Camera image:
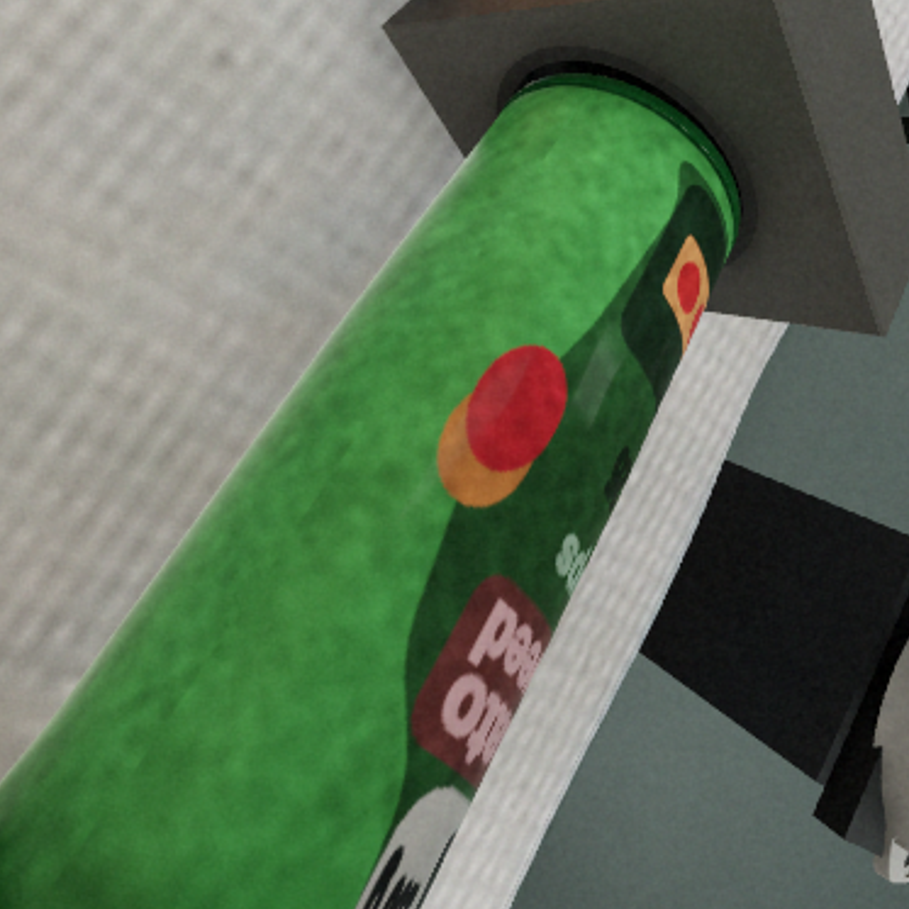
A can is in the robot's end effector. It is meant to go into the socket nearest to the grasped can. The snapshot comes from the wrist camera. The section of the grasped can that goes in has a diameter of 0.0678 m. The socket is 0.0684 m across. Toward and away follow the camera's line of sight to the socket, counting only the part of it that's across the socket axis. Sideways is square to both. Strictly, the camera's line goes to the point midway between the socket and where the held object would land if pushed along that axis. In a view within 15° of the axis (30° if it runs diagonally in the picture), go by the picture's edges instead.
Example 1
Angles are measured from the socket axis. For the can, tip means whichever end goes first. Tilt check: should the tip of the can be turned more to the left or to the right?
right

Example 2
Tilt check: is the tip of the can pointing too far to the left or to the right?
left

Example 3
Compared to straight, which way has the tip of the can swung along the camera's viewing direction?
Away from the camera

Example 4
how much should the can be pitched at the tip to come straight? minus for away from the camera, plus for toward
+4°

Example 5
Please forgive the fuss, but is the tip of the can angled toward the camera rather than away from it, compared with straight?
No
